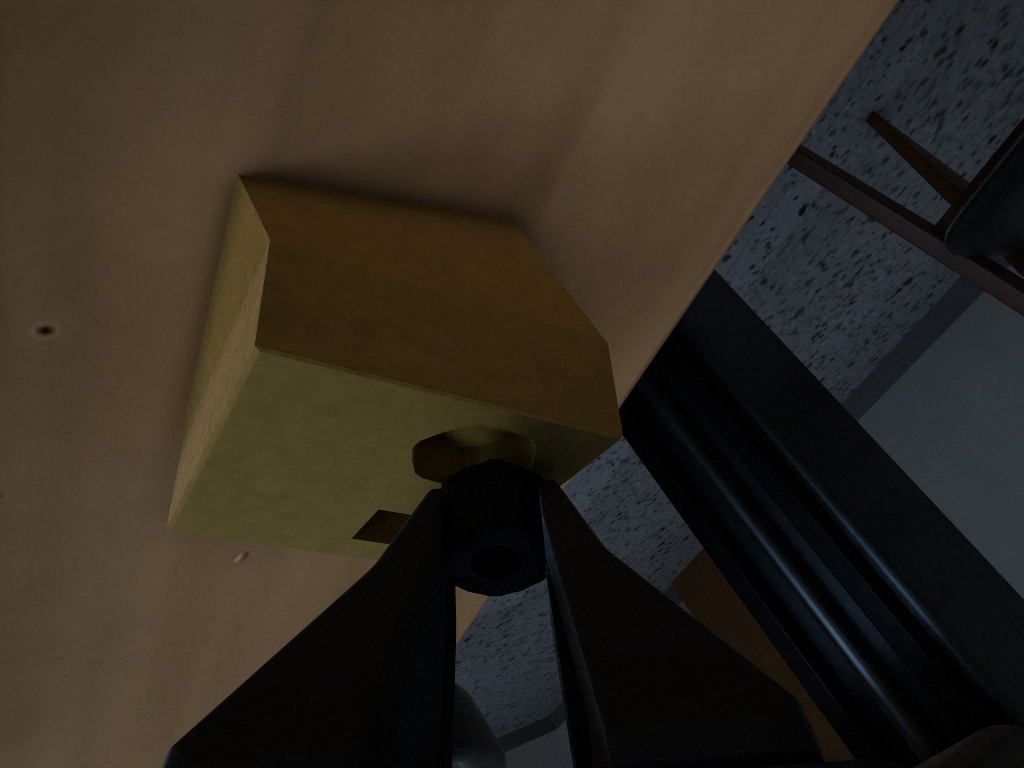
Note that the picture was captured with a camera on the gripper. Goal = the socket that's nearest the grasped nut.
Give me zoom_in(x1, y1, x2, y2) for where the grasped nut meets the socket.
zoom_in(380, 410, 620, 650)
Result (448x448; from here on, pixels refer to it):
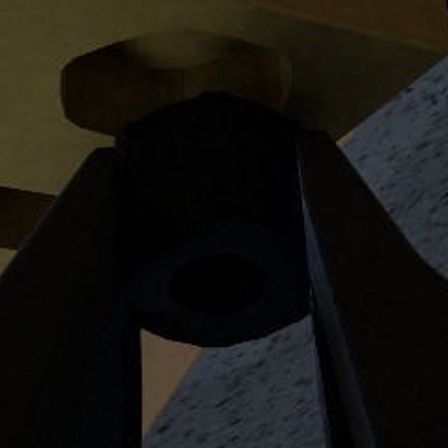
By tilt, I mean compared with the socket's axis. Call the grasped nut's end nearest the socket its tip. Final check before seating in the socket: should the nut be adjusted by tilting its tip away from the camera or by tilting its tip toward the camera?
It should be adjusted by tilting its tip 16° toward the camera.
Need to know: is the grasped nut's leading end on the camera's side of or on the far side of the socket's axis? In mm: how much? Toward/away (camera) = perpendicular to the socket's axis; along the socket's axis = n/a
far side, 6.4 mm
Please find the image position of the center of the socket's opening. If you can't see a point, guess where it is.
[175, 91]
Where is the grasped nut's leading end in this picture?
[212, 158]
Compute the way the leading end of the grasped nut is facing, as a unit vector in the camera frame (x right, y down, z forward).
[-0.05, -0.65, 0.76]
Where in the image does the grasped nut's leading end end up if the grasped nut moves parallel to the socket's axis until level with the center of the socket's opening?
[209, 118]
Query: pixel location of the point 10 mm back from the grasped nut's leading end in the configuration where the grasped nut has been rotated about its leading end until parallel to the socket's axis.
[217, 250]
